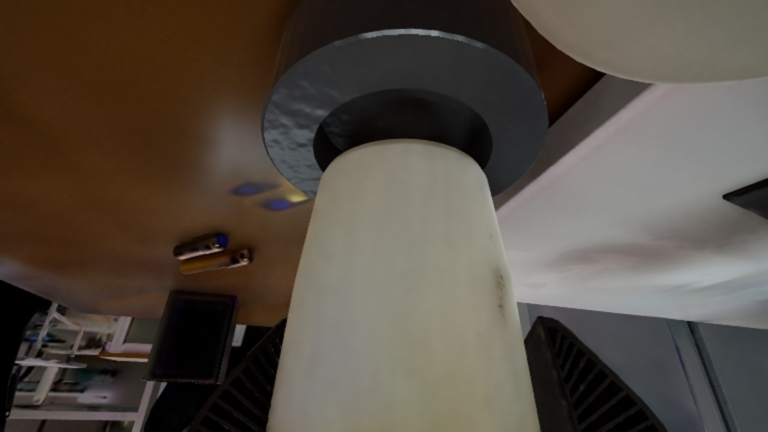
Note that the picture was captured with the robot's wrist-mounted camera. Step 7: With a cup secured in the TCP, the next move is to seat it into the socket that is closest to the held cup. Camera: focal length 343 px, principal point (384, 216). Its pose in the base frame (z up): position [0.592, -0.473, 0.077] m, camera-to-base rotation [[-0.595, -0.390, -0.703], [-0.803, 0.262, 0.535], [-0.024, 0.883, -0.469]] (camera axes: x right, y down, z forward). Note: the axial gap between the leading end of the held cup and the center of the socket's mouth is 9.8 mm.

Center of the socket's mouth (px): (401, 158)
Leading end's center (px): (402, 183)
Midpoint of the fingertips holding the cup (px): (400, 302)
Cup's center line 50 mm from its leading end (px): (401, 304)
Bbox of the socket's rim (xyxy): [313, 89, 491, 202]
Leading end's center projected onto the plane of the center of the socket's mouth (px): (402, 164)

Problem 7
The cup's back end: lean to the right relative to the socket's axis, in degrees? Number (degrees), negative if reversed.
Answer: 0

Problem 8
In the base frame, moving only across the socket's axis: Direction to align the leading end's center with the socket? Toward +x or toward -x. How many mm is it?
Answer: +x, 4.1 mm

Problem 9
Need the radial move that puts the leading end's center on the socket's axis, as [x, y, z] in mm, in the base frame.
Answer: [4.1, -2.2, 0.0]

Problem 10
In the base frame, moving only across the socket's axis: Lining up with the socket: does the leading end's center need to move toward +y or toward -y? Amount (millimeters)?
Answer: -y, 2.2 mm

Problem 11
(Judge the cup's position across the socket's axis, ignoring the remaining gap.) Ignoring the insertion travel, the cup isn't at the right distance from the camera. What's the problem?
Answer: It's too far from the camera.

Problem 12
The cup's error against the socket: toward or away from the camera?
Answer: Away

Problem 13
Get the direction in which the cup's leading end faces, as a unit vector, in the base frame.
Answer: [0.05, -0.04, -1.00]

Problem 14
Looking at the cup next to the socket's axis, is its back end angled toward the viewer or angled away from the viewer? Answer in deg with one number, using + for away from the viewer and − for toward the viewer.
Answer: 4
